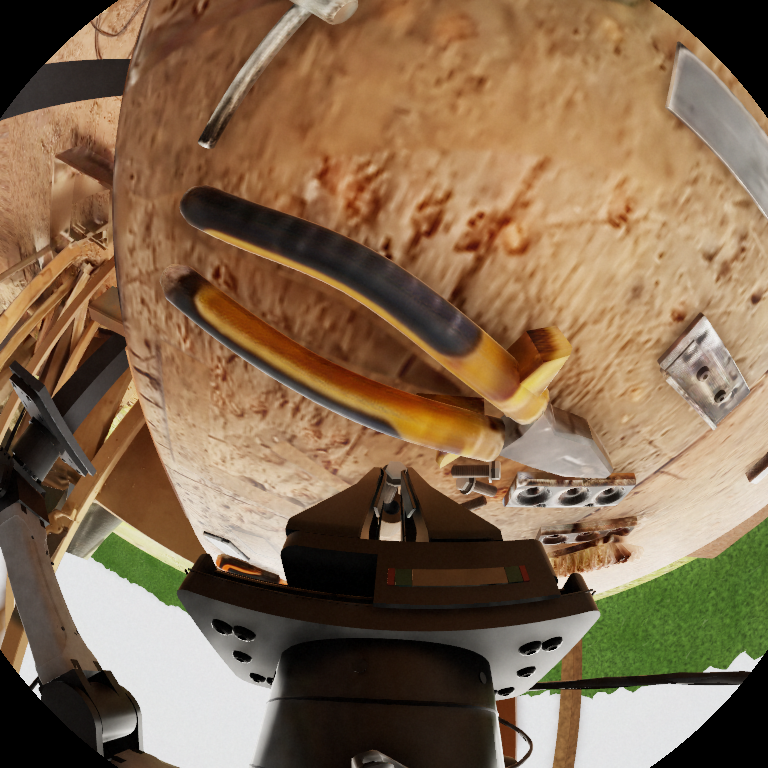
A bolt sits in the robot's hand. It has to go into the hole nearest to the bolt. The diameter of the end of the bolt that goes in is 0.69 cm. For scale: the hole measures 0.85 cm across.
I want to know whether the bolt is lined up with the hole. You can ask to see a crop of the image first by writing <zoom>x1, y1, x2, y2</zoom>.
<zoom>340, 450, 440, 550</zoom>
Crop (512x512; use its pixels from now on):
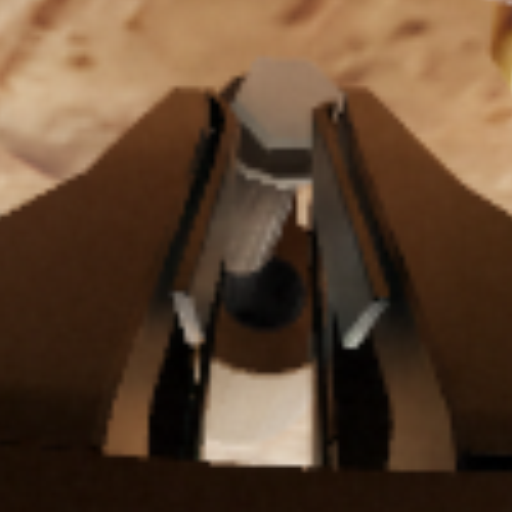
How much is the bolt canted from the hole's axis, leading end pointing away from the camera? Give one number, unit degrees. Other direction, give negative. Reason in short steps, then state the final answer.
If it were straight, the bolt would be seen about 27° from end-on
It's seen about 35° from end-on
Its tail end leans 35 - 27 = 8° further from the camera, so its leading end points nearer to the camera
Final answer: -8
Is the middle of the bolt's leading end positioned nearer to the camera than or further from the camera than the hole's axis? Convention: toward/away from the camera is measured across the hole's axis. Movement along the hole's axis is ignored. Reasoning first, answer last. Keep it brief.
Leading end at [237, 249], hole at [262, 291]
Gap along the axis ≈ 3.3 mm
Pushed straight in, it lands at [232, 262]
Its miss has a component of 17.8 px further from the camera
Scale that way ≈ 8.41 px/mm
Offset = 17.8 / 8.41 = 2.1 mm
Final answer: further
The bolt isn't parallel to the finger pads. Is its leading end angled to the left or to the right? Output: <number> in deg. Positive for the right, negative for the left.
-9
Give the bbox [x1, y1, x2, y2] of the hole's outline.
[223, 256, 302, 328]
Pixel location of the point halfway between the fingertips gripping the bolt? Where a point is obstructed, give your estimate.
[276, 161]
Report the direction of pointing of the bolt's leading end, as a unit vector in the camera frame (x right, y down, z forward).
[-0.19, 0.80, 0.57]
